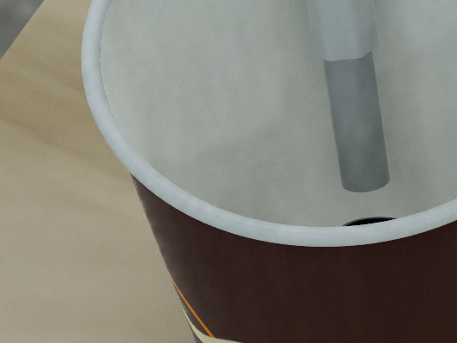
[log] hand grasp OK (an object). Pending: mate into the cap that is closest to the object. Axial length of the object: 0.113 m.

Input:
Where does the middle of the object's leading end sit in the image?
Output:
(365, 180)

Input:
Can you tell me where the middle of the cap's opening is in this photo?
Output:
(372, 227)

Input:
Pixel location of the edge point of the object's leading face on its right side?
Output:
(390, 177)

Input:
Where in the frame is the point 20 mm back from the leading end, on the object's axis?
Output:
(351, 81)

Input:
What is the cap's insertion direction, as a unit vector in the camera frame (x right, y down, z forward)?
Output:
[0.10, 0.93, 0.34]

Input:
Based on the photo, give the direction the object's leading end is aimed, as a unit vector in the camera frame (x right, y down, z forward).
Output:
[0.16, 0.86, 0.49]

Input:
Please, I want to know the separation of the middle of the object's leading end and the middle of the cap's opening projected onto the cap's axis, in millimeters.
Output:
8.4

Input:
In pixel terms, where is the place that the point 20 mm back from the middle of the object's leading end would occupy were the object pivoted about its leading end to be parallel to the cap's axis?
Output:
(357, 73)

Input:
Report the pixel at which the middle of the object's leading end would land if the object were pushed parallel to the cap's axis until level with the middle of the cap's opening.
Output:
(369, 224)

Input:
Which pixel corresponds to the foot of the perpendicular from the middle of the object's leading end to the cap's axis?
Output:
(369, 183)

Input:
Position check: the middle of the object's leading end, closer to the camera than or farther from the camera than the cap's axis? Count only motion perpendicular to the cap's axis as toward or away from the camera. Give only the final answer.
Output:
Farther

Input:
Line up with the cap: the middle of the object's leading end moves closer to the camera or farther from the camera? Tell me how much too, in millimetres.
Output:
2.0 mm closer

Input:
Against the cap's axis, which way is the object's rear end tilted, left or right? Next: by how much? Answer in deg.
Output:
3° left

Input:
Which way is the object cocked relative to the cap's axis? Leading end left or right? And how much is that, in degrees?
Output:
3° right

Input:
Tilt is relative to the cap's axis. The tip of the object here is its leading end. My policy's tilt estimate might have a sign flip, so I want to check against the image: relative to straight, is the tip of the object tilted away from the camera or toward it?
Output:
The tip is tilted away from the camera.

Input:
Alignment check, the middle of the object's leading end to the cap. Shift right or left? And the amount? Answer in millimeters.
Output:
0.5 mm right

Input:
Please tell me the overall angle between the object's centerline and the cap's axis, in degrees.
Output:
10

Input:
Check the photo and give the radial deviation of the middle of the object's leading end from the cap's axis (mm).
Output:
2.1
